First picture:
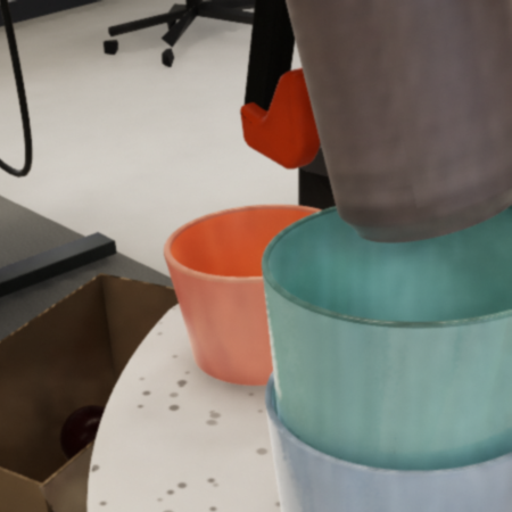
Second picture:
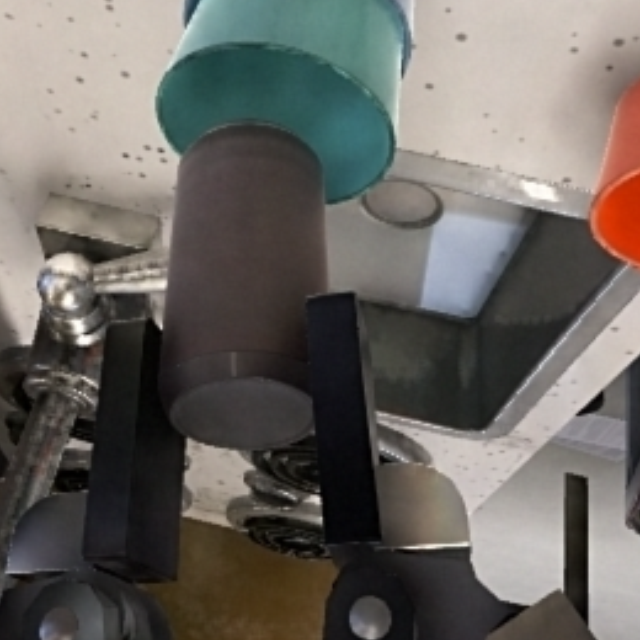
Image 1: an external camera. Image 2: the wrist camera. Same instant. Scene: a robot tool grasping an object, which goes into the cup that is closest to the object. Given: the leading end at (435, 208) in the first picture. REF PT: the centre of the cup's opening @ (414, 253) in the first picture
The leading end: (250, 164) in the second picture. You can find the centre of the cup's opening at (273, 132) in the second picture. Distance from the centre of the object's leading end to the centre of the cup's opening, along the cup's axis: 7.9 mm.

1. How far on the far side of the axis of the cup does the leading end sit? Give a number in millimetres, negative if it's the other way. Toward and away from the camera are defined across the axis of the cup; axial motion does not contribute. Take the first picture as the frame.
-1.1
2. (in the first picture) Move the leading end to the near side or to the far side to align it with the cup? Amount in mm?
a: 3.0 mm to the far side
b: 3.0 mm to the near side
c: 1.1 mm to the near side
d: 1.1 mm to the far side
d
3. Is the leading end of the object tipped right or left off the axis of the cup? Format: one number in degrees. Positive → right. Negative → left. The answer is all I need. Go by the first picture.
14
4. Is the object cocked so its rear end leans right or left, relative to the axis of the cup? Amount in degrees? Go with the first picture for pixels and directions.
Left, 14 degrees
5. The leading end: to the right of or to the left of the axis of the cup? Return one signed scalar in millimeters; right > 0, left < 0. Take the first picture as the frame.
2.7
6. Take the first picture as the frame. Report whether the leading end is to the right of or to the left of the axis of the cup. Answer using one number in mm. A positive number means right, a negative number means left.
2.7
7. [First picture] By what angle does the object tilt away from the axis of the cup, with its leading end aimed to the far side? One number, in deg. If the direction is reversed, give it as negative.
-2
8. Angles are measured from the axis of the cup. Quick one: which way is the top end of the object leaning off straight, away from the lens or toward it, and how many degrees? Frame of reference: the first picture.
Away from the lens, 2°
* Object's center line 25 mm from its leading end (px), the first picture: (403, 42)
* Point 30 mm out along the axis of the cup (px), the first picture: (427, 55)
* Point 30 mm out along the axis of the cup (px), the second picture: (238, 261)
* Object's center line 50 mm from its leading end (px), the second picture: (245, 394)
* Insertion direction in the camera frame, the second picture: [0.21, -0.83, 0.52]
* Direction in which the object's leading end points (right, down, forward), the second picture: [0.00, -0.78, 0.63]
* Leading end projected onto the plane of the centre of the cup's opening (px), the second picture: (259, 132)
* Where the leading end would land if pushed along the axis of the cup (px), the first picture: (431, 256)
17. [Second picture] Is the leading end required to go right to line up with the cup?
Yes
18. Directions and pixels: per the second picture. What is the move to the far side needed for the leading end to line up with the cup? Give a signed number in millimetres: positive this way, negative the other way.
-1.2
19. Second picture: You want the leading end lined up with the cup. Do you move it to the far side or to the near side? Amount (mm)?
Near side, 1.2 mm
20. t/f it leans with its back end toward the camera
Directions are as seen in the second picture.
true
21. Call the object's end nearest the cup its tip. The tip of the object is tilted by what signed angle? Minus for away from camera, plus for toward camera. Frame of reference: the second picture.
-9°
